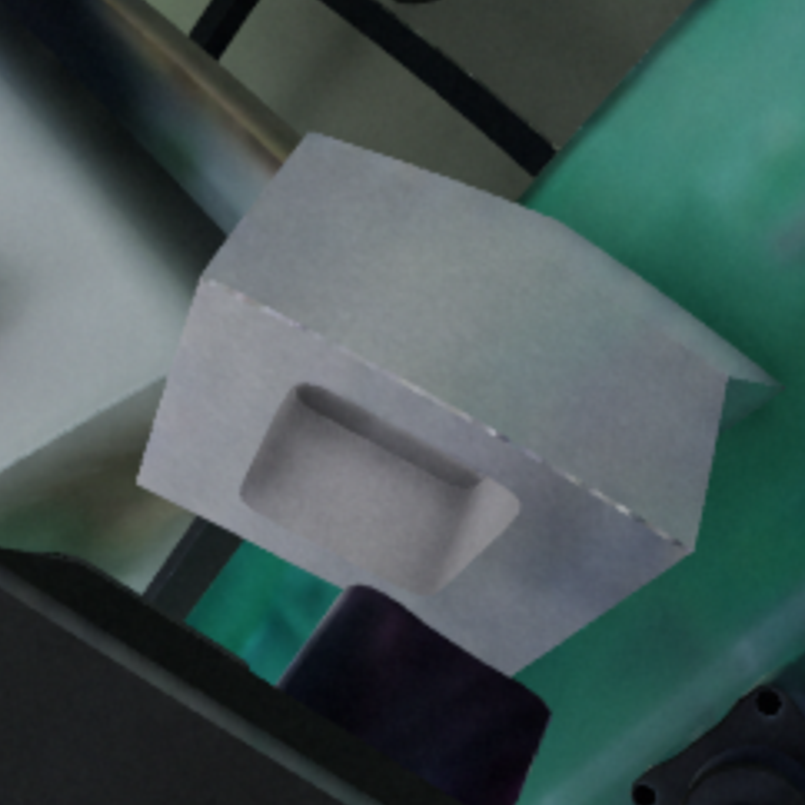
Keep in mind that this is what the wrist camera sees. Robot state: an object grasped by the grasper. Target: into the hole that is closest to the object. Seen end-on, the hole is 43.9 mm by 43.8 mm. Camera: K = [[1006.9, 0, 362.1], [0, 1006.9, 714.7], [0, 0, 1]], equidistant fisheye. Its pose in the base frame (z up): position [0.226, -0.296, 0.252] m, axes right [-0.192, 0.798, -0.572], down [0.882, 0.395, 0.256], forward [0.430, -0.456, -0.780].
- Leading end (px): x=418, y=682
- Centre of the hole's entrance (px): x=370, y=500
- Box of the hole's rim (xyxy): [233, 373, 532, 602]
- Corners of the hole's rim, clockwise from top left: x=296, y=373, x=532, y=502, x=427, y=602, x=233, y=501
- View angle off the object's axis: 62.7°
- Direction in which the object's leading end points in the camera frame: [0.46, -0.79, 0.41]
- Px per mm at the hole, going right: 5.6
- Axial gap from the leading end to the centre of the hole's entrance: 29.9 mm
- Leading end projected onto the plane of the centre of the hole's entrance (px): x=470, y=542
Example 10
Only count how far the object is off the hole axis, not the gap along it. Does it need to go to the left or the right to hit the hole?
left
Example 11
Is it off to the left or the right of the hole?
right
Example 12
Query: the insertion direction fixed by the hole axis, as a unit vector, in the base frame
[-0.65, -0.25, -0.72]
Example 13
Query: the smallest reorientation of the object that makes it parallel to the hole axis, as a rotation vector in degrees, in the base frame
[-6, 4, 4]
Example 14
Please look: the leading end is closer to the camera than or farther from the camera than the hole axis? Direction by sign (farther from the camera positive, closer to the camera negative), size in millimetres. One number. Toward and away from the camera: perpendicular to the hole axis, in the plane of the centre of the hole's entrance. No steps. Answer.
0.4
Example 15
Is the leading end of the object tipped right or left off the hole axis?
Right
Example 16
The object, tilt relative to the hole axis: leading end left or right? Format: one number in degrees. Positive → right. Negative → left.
7.8
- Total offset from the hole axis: 19.6 mm
